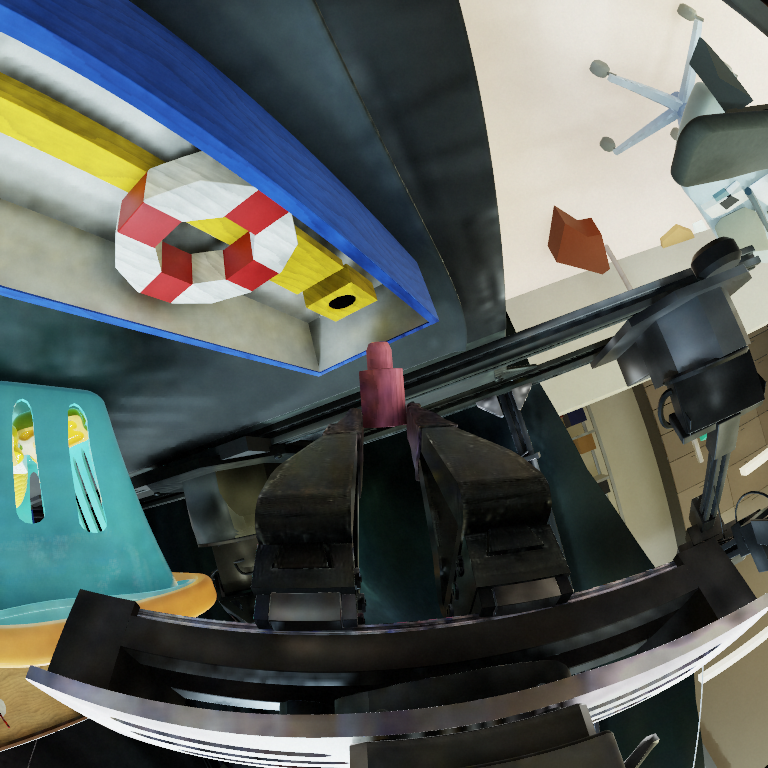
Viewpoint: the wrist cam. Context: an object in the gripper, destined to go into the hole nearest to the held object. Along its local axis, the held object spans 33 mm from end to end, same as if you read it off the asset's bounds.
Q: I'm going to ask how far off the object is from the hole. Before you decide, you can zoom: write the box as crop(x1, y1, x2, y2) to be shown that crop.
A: crop(270, 260, 490, 480)
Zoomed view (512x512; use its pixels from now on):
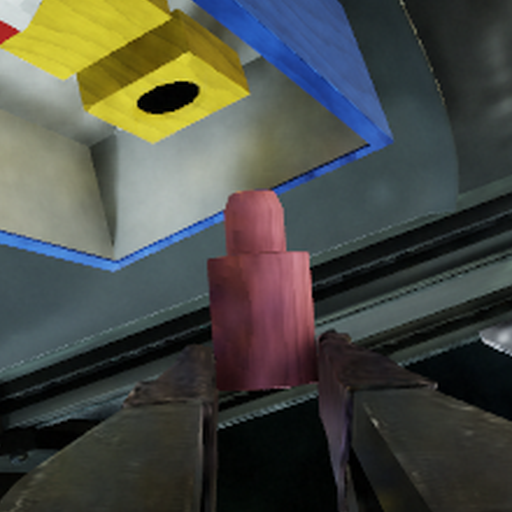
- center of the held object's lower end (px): (251, 193)
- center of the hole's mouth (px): (169, 102)
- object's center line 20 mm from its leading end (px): (260, 309)
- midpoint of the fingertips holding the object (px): (264, 364)
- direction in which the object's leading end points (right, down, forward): [-0.08, -1.00, 0.04]
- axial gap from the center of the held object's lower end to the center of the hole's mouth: 19.2 mm
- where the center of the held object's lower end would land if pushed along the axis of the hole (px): (222, 98)

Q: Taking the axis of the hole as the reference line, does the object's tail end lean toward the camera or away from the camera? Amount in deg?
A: 13 deg away

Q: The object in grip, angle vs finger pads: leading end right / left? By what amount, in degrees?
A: 3 deg left

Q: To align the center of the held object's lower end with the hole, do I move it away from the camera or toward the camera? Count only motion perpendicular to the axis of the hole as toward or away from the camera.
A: toward

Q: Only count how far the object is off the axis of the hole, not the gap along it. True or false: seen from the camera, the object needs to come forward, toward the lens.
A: True

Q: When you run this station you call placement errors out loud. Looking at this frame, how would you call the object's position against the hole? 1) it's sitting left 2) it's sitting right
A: 2

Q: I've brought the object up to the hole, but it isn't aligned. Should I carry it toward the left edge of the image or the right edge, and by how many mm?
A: The left edge, 9.1 mm

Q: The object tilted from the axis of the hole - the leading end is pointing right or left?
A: right

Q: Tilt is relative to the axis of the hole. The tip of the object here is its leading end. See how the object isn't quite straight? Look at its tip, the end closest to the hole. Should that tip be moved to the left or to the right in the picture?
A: Left
